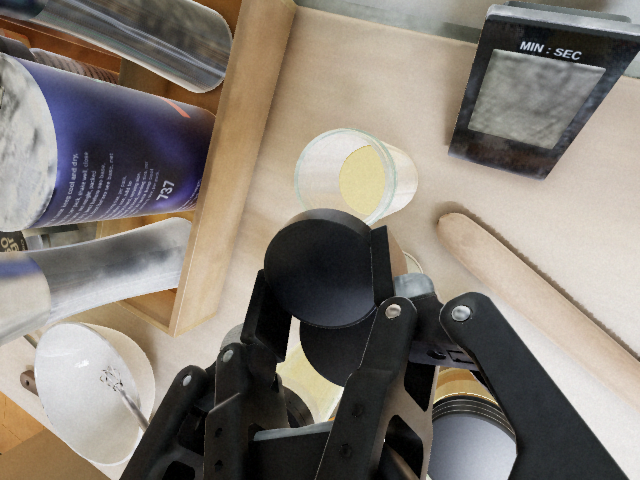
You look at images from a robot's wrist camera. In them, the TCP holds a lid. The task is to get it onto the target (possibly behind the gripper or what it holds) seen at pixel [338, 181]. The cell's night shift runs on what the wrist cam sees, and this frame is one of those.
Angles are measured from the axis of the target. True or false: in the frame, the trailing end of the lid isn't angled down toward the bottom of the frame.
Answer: False

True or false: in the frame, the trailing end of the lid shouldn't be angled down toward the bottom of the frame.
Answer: True

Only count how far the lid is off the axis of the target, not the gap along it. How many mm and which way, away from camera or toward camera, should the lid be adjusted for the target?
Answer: 11.3 mm toward the camera.

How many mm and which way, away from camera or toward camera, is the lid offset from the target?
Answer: 11.3 mm away from the camera.

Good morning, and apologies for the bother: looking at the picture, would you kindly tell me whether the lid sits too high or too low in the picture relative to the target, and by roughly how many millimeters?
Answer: Too low, by 33.3 mm
